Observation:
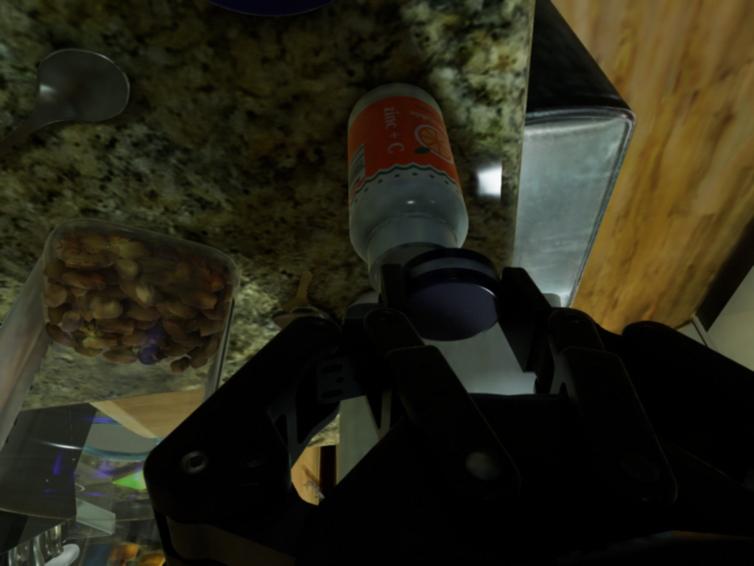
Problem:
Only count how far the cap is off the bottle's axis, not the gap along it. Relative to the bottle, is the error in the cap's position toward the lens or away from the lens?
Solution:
Away from the lens
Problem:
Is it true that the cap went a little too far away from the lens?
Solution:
Yes
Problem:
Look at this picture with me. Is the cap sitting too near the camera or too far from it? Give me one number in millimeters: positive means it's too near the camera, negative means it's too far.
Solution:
-2 mm
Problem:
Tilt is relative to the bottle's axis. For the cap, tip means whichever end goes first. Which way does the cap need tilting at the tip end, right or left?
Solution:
Left
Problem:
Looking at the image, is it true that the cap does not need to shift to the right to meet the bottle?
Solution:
Yes
